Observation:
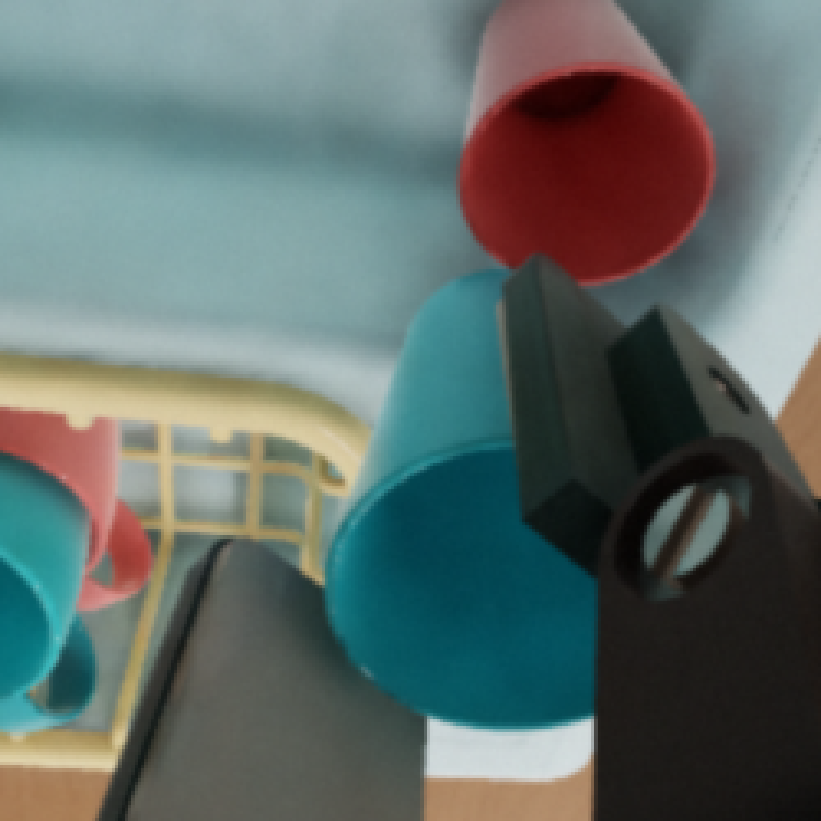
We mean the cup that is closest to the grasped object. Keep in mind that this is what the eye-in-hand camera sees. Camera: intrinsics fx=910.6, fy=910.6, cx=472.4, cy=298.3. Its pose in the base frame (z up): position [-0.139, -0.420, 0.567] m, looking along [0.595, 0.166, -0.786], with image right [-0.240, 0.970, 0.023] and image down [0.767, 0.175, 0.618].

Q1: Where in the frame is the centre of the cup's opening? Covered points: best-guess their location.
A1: [586, 184]
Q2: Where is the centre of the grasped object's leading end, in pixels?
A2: [500, 356]
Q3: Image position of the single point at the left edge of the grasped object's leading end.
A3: [405, 370]
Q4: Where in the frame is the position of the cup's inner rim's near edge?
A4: [575, 72]
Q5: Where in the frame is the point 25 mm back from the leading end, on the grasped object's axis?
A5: [506, 446]
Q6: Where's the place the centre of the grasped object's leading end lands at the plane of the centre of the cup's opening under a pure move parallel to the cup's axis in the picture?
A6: [496, 287]
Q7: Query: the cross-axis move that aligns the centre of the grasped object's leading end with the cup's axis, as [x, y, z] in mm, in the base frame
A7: [-23.6, 8.9, 0.0]
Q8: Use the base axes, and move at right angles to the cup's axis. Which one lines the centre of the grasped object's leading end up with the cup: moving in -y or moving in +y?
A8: +y
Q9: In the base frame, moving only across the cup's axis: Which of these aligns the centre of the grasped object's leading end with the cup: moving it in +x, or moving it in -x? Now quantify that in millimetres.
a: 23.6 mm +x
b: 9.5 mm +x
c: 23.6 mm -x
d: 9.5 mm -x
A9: c
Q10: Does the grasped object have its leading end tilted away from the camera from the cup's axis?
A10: yes
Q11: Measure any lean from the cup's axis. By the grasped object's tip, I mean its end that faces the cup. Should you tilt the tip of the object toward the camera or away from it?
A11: toward
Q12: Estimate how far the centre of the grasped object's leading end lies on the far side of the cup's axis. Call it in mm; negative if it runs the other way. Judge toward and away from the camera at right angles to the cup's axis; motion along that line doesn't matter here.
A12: +18.2
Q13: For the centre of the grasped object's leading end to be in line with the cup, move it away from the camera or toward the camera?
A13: toward
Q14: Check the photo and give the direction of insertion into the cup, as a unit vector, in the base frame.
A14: [0.00, 0.00, -1.00]
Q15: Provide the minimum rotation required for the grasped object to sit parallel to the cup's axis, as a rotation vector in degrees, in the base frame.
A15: [-4, 12, 0]
